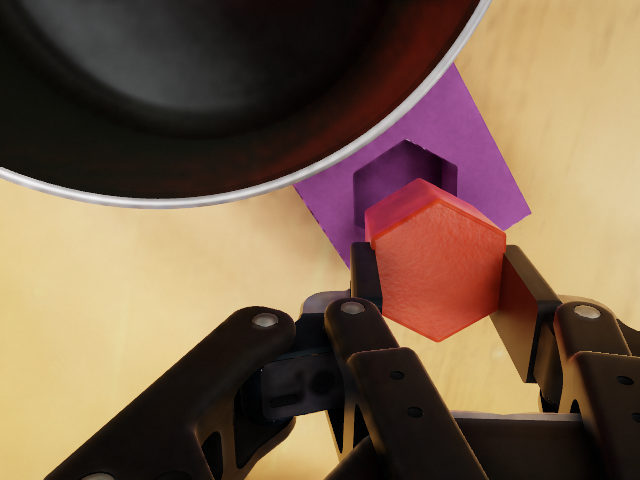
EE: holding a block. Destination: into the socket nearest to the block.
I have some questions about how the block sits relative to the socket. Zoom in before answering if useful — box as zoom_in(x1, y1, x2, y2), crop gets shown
zoom_in(260, 100, 560, 400)
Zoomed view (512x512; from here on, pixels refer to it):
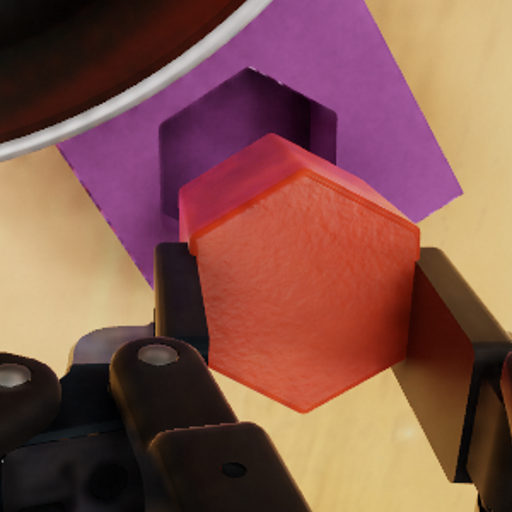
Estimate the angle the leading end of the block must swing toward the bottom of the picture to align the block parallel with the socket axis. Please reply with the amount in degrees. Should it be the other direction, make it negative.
-3
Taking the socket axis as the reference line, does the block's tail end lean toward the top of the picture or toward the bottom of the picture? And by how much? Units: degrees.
3° up
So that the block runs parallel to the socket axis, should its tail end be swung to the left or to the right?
Right
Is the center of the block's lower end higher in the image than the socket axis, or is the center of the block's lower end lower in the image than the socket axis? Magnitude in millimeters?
11.1 mm lower
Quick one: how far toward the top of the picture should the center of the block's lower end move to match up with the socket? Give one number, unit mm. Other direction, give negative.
11.1
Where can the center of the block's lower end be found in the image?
(270,235)
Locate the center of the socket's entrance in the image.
(248,170)
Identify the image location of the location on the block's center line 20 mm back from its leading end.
(286,262)
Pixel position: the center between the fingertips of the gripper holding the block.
(295,293)
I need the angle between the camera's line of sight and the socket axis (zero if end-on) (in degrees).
21
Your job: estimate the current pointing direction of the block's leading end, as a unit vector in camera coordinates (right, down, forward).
[0.03, -0.25, 0.97]
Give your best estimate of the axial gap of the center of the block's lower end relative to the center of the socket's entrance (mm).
10.3
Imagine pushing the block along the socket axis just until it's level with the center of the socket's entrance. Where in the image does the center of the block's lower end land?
(256,221)
